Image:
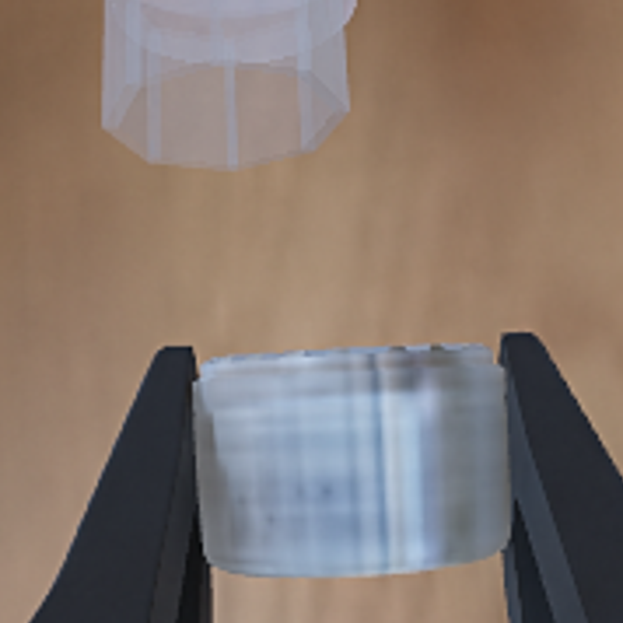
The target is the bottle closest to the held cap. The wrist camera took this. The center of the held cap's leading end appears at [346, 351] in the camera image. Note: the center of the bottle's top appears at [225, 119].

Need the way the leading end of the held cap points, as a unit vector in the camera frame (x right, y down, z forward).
[-0.05, -1.00, 0.00]
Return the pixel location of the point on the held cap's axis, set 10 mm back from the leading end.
[352, 459]
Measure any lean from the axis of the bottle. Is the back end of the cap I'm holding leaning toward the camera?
No.
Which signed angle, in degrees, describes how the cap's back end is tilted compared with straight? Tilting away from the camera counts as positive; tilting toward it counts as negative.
+16°
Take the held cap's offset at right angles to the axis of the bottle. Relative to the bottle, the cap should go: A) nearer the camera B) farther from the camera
A
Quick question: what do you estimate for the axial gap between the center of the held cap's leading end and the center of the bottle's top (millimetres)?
24.0
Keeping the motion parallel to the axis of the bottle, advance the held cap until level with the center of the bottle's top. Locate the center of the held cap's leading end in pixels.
[330, 119]
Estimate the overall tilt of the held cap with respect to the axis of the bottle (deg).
17
